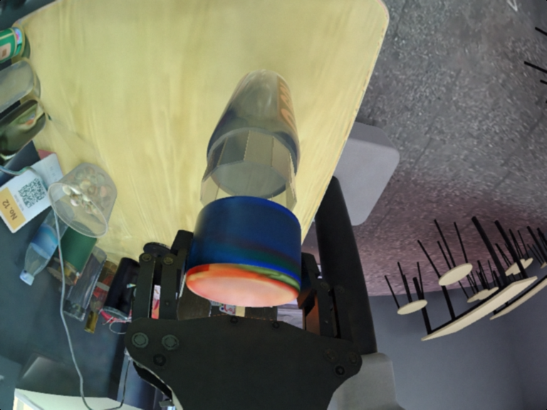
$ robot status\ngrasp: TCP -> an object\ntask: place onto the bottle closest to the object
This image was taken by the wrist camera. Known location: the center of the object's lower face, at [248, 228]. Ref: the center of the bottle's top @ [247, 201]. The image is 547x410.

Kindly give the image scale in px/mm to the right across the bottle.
1.7

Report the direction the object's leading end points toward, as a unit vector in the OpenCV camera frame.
[0.03, -0.79, 0.61]

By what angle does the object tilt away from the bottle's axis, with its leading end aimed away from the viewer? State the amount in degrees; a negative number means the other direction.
-7

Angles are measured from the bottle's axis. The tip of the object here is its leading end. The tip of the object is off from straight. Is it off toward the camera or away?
toward

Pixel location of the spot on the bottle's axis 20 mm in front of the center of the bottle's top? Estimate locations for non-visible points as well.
[244, 228]

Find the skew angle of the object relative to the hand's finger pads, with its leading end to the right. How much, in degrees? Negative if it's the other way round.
0

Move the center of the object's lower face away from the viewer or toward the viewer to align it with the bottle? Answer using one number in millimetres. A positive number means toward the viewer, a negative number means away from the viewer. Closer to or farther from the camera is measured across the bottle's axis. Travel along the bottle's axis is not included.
16

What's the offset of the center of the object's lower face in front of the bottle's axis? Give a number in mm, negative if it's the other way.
-16

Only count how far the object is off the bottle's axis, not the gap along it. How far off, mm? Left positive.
-2 mm

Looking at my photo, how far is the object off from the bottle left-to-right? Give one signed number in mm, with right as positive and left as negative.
+2 mm

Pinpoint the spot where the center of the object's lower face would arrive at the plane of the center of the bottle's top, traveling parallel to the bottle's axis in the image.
[249, 219]

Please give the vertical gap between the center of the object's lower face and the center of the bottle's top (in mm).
7

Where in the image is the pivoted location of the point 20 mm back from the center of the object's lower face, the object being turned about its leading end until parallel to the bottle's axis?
[245, 257]
